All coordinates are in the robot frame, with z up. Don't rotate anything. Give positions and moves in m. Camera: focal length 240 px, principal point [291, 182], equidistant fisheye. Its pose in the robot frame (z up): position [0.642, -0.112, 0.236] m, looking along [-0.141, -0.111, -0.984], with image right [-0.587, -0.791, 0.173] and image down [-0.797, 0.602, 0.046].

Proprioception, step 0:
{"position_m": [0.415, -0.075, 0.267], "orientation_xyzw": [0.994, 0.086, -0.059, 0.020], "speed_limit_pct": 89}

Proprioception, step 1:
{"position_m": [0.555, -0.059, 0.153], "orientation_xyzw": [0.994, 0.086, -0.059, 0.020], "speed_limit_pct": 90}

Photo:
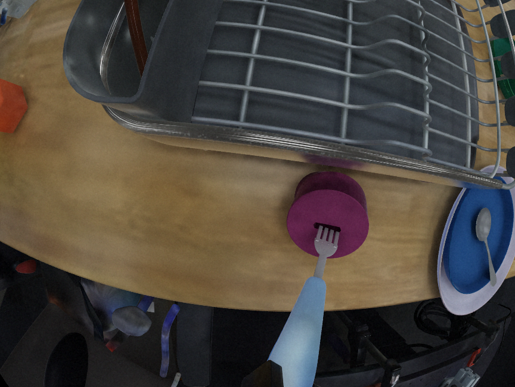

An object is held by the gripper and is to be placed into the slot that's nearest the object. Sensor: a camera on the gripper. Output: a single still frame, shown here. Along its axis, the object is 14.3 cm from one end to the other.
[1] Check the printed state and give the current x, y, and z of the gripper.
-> [0.555, -0.059, 0.153]
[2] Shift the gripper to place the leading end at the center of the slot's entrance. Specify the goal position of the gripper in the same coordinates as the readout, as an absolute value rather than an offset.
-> [0.557, -0.058, 0.152]
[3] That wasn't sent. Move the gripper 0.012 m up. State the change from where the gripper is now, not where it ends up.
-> [0.000, 0.000, 0.012]
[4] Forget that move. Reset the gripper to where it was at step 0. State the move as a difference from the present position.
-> [-0.140, -0.016, 0.114]
